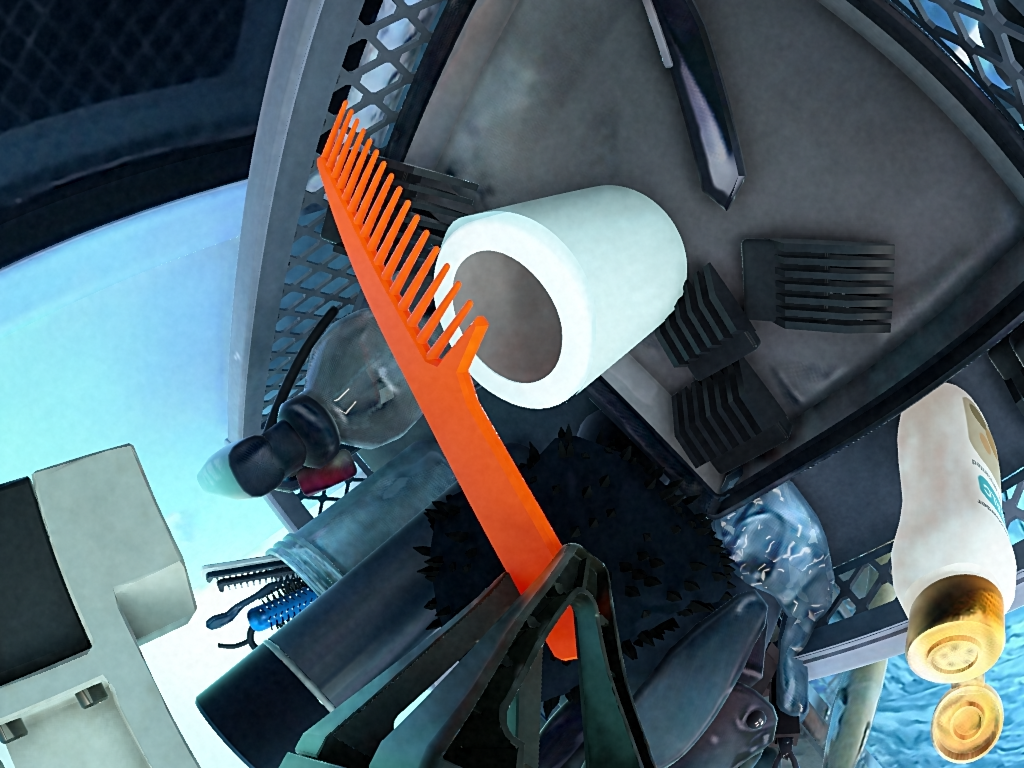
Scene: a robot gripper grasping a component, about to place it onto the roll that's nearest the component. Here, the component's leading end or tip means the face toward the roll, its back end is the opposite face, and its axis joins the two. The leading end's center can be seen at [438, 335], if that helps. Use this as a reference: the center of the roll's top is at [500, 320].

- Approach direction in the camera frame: [0.60, -0.42, 0.68]
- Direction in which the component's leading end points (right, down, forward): [0.73, -0.20, 0.66]
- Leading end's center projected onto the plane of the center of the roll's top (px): [496, 305]

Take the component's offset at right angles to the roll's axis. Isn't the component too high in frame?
Yes

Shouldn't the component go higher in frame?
No

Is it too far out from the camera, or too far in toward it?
Too far in toward the camera, 1.7 mm.

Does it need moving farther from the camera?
Yes.

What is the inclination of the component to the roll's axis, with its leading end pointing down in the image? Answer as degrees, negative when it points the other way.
15

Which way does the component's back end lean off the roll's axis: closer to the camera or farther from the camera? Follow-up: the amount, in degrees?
Farther, 3°
